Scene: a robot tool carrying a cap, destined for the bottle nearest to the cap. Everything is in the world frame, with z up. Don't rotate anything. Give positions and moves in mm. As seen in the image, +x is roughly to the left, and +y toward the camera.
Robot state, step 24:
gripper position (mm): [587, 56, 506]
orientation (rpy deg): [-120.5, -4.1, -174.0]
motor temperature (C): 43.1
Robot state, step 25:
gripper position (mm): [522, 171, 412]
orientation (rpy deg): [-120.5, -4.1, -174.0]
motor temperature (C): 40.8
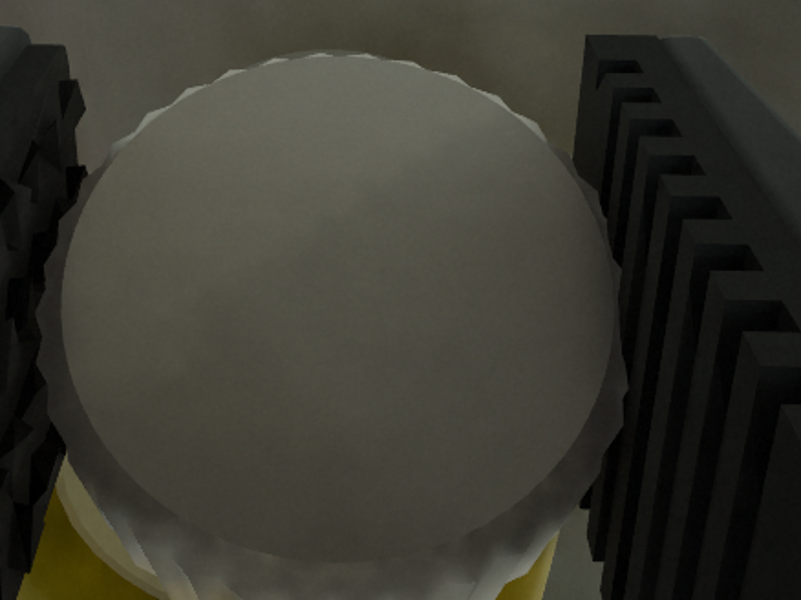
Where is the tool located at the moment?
[522, 171, 412]
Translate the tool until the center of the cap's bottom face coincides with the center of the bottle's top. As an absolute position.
[523, 156, 410]
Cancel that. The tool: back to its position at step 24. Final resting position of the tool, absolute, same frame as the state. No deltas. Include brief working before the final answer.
Now at [522, 171, 412]
Move by [65, -115, 94]
x: 522 + 65 = 587
y: 171 - 115 = 56
z: 412 + 94 = 506
Answer: [587, 56, 506]
